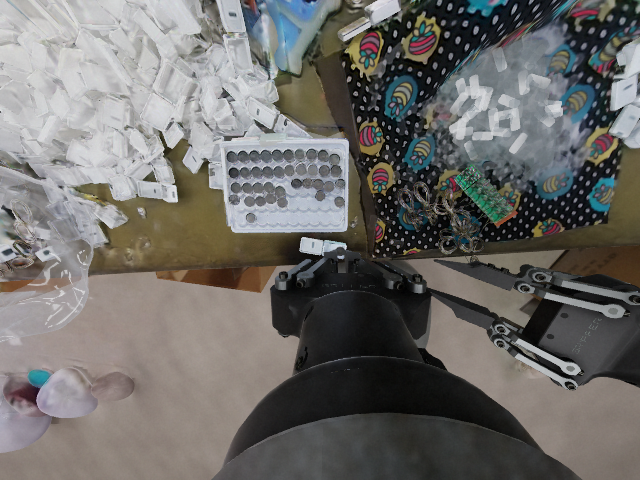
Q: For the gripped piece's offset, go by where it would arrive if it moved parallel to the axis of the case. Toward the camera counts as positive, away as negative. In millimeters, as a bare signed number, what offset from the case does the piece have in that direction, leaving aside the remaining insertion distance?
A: 2.9

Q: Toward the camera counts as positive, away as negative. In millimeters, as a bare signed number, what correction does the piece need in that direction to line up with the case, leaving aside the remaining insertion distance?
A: -2.9

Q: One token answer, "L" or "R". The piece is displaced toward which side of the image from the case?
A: R
